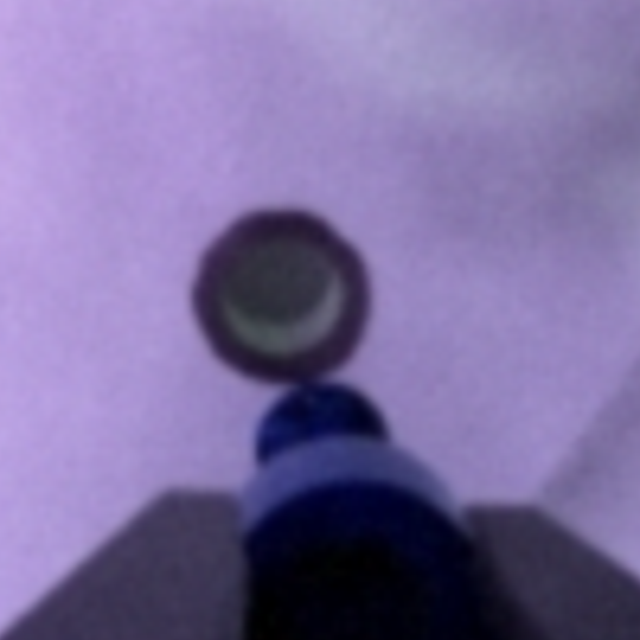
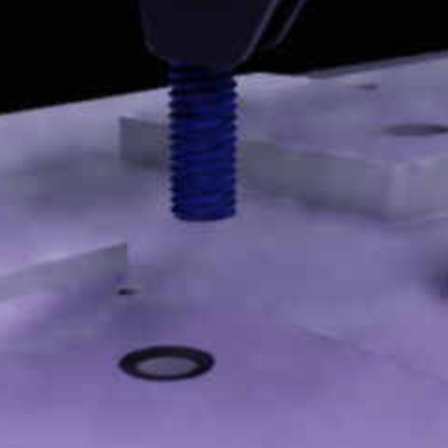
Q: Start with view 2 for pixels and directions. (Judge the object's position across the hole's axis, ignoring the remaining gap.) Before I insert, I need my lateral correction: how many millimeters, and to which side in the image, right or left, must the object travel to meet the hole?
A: 4.7 mm, left

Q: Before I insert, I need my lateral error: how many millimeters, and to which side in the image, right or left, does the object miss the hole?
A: 4.7 mm, right

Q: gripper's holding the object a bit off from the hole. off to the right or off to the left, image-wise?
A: to the right
